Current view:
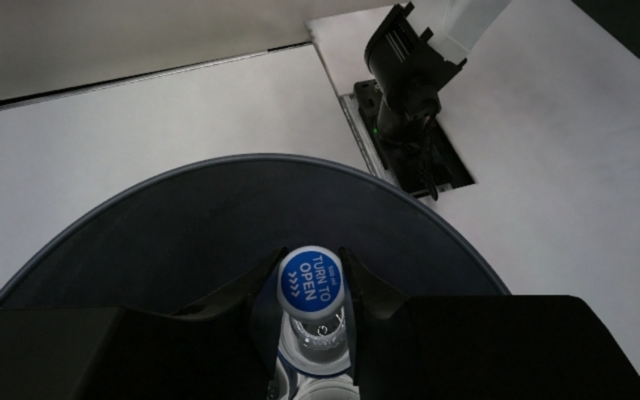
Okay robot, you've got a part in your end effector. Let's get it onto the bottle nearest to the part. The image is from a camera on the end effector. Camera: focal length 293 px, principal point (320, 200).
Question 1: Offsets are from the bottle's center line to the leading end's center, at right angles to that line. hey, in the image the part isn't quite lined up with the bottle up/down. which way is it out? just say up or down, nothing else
up

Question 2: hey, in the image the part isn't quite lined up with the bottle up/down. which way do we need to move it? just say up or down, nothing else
down

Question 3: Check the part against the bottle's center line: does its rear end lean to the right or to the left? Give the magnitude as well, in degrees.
Left, 1°

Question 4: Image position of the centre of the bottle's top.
(319, 309)

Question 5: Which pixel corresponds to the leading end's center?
(313, 287)

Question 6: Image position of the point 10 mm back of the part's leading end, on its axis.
(311, 283)

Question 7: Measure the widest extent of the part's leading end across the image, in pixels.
70 px

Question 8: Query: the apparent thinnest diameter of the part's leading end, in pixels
68 px

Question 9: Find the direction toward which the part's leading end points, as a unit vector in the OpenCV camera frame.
[0.04, 0.46, 0.89]

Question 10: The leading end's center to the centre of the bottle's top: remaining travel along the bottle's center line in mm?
Can't tell exactly from nearly end-on: about 0 to 6 mm. A look from the side would settle it.

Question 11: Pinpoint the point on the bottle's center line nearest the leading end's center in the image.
(319, 309)

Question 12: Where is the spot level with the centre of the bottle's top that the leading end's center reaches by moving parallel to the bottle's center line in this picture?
(313, 288)

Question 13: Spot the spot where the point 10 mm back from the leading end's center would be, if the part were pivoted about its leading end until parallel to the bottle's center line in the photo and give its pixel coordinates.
(312, 283)
